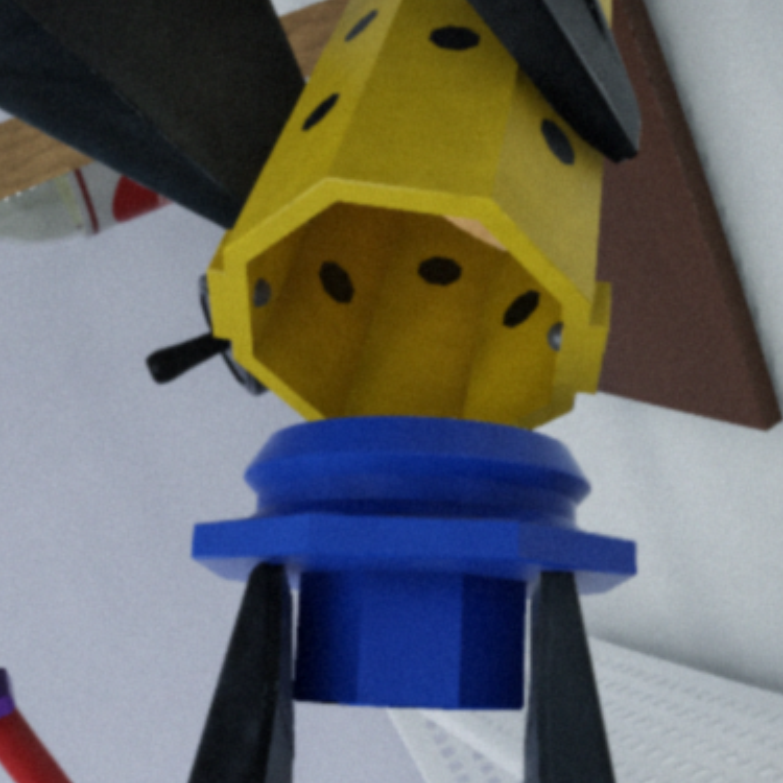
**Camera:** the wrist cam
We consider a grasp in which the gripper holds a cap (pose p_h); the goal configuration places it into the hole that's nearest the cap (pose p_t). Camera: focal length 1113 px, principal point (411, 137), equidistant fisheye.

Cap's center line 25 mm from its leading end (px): (409, 671)
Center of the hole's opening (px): (402, 336)
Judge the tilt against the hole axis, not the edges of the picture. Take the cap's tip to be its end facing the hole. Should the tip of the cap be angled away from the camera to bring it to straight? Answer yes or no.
yes
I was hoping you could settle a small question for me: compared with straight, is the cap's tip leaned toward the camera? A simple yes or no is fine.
Yes
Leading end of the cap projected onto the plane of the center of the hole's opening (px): (444, 341)
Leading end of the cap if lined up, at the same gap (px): (371, 445)
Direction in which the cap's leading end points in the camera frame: [0.04, -0.88, 0.48]
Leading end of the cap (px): (418, 452)
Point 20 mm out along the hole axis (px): (369, 454)
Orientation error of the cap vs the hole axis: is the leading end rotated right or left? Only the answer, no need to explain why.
Left
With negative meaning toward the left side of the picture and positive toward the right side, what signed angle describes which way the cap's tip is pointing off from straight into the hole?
-11°
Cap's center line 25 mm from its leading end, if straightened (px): (374, 636)
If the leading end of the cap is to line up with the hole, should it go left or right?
Left
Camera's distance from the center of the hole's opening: 14.1 cm
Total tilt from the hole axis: 29°
